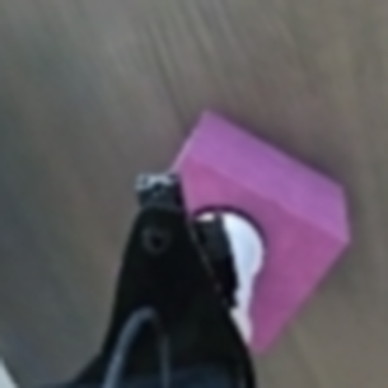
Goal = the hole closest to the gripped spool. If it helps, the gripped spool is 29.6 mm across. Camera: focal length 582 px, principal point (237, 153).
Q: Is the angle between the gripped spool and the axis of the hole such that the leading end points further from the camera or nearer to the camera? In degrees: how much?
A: Further, 4°
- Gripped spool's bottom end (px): (222, 249)
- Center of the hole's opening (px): (220, 245)
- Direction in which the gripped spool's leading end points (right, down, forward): [0.11, -0.32, 0.94]
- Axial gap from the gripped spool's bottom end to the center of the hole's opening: 2.8 mm
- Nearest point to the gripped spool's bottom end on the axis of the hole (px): (219, 249)
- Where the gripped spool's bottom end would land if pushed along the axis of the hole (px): (223, 245)
